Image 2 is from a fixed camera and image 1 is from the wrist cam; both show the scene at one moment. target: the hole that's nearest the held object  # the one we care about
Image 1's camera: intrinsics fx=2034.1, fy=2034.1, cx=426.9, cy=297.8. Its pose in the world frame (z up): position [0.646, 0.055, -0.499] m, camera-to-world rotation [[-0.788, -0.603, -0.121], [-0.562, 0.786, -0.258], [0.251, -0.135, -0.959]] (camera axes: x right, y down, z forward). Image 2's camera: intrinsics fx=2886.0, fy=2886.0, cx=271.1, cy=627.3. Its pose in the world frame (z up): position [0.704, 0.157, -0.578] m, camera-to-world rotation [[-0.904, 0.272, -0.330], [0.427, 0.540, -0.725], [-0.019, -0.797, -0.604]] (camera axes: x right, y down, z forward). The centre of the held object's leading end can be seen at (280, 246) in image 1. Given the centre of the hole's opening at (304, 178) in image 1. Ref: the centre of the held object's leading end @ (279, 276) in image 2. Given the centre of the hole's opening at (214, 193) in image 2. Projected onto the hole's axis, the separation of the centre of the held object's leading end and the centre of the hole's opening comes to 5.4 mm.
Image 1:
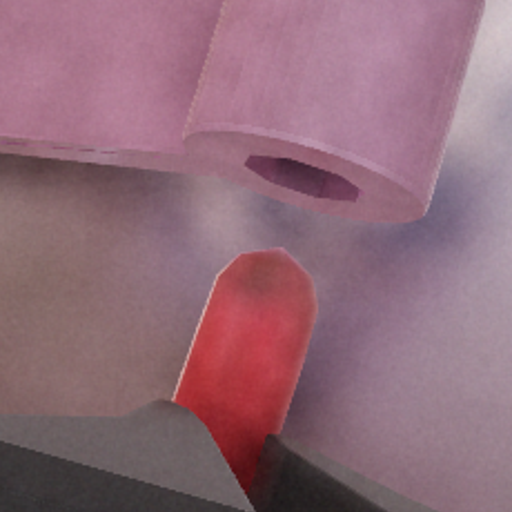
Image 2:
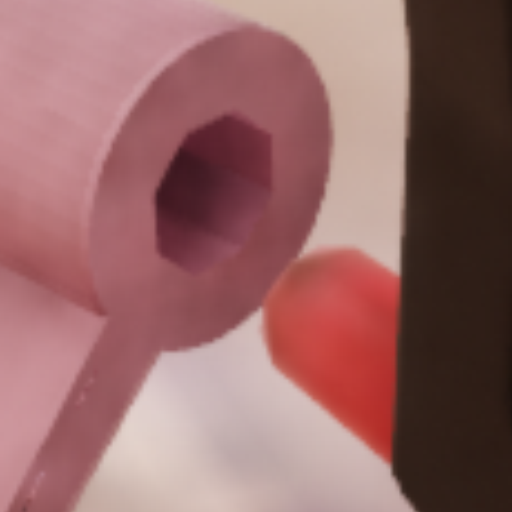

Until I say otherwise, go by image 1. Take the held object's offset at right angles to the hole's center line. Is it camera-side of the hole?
No.
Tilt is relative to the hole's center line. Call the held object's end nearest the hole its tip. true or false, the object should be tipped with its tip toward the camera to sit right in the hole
false
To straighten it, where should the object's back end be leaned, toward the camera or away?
It should be leaned toward the camera.
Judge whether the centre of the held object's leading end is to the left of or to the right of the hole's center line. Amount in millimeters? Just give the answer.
0.3 mm left
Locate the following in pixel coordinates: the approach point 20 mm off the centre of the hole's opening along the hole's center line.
(237, 401)
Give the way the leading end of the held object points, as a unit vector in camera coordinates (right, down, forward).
[0.30, -0.95, -0.05]
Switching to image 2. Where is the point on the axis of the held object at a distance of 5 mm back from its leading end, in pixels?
(335, 320)
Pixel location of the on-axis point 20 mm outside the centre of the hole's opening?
(447, 304)
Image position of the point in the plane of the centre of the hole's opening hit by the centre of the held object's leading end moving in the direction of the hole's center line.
(219, 246)
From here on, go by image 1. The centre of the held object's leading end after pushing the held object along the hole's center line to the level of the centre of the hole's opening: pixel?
(298, 188)
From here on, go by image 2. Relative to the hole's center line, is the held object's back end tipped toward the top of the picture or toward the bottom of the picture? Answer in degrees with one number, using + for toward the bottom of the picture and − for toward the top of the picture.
+11
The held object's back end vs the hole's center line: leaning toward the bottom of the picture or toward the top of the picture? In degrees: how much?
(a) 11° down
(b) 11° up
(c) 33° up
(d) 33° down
a
